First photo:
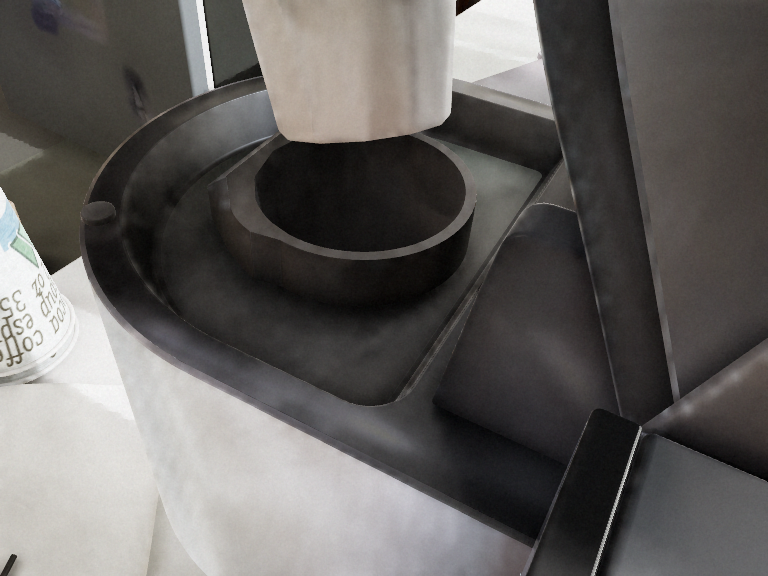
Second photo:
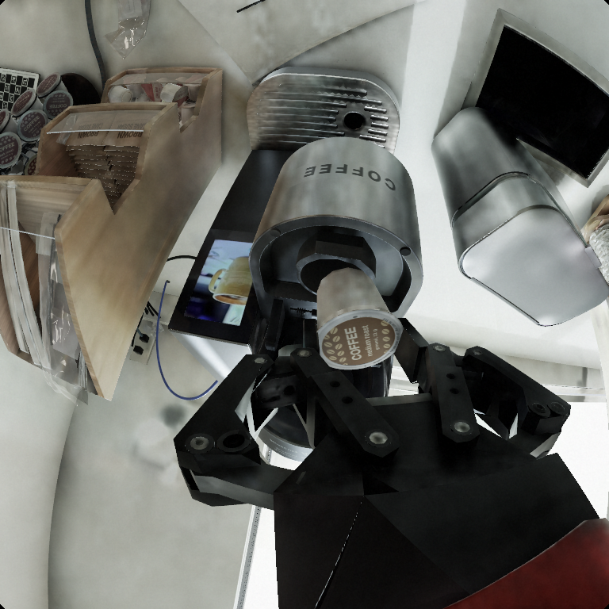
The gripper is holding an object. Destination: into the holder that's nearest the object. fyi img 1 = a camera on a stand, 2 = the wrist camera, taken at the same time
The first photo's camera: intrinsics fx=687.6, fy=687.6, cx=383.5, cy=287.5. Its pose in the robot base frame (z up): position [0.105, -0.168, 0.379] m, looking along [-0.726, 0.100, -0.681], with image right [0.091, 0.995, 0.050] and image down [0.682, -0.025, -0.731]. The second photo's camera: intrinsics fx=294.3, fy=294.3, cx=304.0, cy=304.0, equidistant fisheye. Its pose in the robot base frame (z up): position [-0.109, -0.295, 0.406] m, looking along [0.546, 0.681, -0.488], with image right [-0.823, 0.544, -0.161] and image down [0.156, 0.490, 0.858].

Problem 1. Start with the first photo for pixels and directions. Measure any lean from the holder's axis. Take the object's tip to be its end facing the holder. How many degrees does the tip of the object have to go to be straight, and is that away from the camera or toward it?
20°, away from the camera
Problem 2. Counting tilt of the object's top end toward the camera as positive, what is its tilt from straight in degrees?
-20°
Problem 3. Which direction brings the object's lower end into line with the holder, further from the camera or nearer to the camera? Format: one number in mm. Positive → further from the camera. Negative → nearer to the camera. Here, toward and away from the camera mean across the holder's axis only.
-8.9
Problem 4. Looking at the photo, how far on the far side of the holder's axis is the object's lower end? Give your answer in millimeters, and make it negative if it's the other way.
8.9
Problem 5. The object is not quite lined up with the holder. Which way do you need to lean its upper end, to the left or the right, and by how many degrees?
To the right, 8°
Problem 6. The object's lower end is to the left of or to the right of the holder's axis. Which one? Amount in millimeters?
Right, 0.5 mm
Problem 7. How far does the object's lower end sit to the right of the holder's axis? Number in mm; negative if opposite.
0.5
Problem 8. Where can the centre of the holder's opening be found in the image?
(360, 183)
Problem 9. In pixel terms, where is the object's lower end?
(365, 125)
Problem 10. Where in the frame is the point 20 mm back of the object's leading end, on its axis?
(354, 28)
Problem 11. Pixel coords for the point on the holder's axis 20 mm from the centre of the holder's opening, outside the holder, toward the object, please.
(363, 100)
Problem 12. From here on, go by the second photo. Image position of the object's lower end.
(345, 289)
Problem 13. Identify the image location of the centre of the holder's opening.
(334, 279)
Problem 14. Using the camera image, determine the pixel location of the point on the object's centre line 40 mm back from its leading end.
(357, 337)
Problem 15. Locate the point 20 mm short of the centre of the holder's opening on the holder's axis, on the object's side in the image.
(330, 305)
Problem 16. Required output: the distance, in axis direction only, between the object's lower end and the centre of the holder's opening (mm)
9.2 mm
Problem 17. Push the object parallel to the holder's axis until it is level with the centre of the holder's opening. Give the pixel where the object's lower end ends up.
(346, 278)
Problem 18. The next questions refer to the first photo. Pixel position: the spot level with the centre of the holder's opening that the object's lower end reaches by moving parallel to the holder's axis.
(363, 161)
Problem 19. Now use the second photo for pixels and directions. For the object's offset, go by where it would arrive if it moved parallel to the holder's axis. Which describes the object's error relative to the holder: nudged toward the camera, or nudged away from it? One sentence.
It's nudged toward the camera.
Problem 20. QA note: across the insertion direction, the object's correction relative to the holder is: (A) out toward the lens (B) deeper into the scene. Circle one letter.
B
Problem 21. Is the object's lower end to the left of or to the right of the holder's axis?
Right
